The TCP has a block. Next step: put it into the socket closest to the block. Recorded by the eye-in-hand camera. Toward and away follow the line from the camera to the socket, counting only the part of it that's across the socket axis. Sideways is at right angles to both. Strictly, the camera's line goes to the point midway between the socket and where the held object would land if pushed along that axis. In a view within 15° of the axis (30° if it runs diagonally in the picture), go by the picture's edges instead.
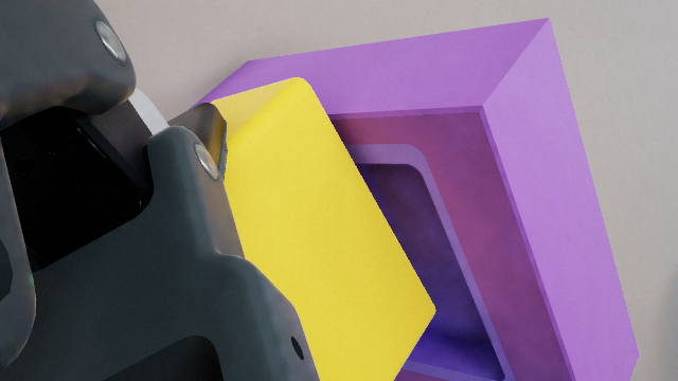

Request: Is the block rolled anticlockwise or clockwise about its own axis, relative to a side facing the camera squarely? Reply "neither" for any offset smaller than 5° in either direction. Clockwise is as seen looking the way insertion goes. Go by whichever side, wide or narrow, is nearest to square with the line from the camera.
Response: Clockwise

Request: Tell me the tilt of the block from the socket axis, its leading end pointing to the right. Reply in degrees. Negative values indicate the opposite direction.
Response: -1

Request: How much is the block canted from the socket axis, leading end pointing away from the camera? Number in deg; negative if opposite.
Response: 2

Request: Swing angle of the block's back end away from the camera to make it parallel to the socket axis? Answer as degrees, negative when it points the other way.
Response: 2

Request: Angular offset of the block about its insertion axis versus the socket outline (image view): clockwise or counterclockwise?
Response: counterclockwise

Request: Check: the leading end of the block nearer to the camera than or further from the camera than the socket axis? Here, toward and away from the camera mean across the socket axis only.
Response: Nearer

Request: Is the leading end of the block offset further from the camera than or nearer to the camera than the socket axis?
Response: Nearer

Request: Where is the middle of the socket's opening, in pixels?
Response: [406, 276]

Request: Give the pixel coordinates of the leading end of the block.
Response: [325, 209]

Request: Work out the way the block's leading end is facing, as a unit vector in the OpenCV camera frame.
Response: [0.51, -0.60, 0.61]

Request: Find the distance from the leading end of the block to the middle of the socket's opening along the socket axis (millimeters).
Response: 3

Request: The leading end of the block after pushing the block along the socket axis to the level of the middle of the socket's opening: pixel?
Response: [332, 201]
